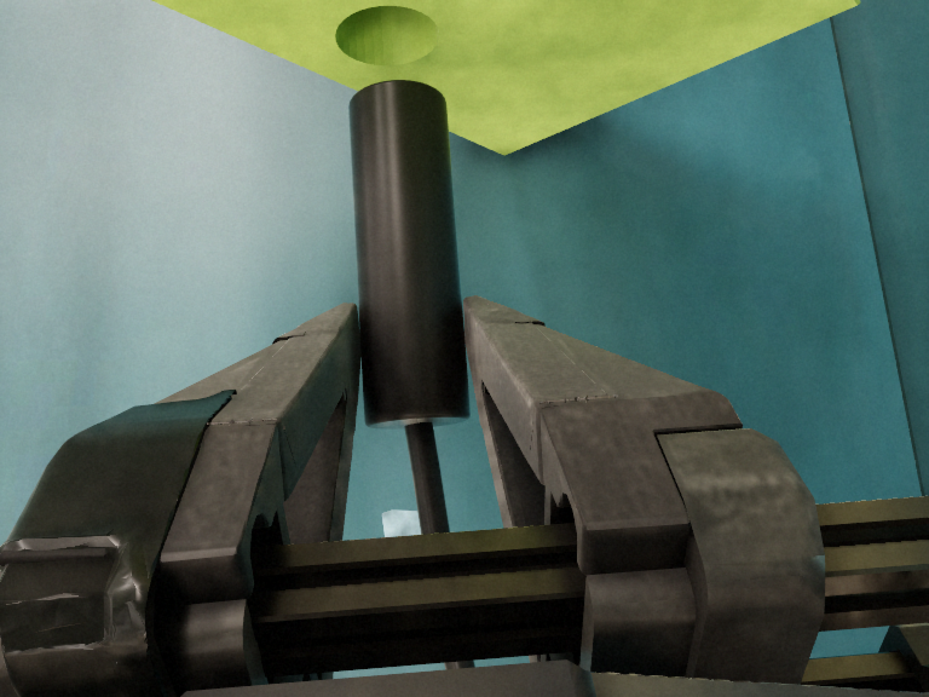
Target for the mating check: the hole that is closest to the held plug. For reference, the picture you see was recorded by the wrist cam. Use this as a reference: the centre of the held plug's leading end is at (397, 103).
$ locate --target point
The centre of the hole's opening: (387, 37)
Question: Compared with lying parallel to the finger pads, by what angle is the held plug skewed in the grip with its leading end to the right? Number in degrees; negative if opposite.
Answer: 0
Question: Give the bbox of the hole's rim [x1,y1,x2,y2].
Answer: [335, 5, 439, 65]
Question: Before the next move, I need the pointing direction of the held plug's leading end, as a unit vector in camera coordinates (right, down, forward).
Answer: [-0.08, -0.98, 0.19]
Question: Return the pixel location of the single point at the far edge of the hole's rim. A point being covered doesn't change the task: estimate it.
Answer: (389, 65)
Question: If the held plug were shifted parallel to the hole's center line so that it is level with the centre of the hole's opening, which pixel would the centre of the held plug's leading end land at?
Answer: (393, 45)
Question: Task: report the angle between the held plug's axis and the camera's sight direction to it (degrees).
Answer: 62°
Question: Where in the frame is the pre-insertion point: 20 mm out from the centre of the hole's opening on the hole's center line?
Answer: (393, 120)
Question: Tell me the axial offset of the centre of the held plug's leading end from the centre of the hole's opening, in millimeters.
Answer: 14.4 mm
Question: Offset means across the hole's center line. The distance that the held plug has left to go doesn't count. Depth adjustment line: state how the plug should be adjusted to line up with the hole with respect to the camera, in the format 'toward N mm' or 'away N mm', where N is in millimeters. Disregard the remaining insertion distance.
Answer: toward 3.3 mm
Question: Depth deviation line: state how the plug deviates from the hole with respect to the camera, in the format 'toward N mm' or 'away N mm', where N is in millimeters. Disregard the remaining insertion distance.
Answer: away 3.3 mm
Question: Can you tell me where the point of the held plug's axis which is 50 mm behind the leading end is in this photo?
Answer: (412, 320)
